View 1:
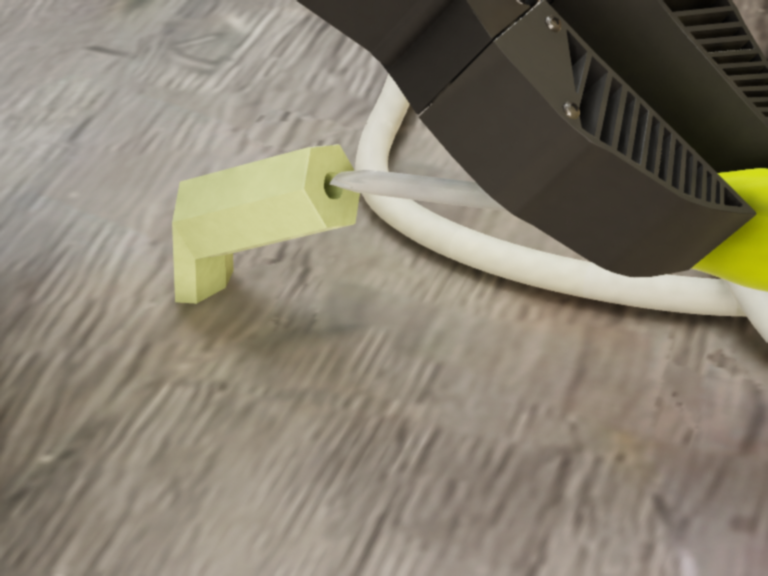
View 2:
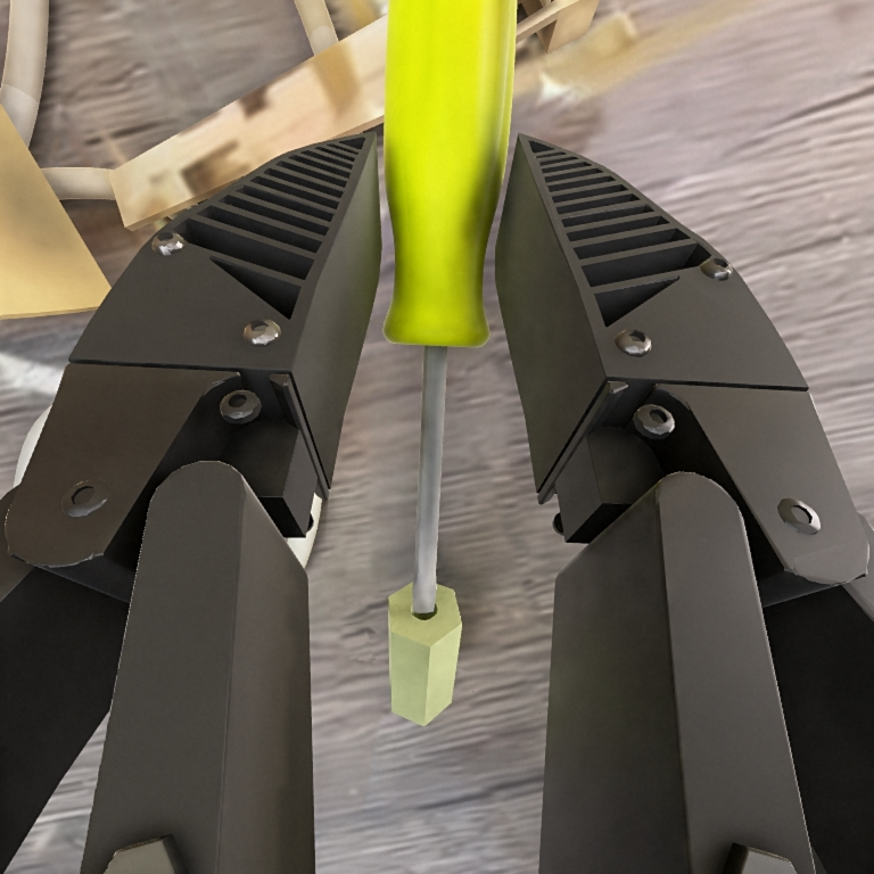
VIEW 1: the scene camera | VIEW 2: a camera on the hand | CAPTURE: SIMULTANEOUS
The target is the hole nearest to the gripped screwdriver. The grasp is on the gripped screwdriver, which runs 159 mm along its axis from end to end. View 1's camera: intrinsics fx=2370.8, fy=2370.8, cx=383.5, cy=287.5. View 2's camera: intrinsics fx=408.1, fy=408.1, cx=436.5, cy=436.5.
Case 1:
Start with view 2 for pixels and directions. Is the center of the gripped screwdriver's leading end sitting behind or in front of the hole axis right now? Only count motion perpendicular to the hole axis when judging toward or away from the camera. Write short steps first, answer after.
View 2: leading end at (423, 611), hole at (424, 609)
View 1: leading end at (335, 177), hole at (333, 185)
Let g be the gap along the axis, d the offset away from view 2's camera, and s the offset to the right in view 2
s ≈ -0.2 mm
In view 2 it looks -0.6 mm out along the axis: 0.58 g + 0.81 d = -0.6
In view 1 it looks -1.6 mm across the axis (down is positive): 0.97 d + 0.25 s = -1.6
Solving: g = 1.2 mm, d = -1.6 mm
Answer: In front

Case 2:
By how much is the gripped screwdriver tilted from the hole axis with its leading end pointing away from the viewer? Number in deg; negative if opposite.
-19
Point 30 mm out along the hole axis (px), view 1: (435, 159)
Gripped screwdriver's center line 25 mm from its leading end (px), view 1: (429, 189)
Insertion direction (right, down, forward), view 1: [-0.78, 0.17, 0.61]
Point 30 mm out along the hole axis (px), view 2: (428, 529)
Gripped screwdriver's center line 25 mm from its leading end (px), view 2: (427, 526)
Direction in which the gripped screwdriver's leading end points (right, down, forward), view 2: [-0.05, 0.97, 0.22]
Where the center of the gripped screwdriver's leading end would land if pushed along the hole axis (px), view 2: (423, 614)
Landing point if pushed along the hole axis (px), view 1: (331, 178)

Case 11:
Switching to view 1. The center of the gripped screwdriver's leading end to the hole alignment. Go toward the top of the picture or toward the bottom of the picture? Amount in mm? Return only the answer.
1.6 mm down

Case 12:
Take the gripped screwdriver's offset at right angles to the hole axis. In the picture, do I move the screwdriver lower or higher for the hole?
Move it lower in the picture.
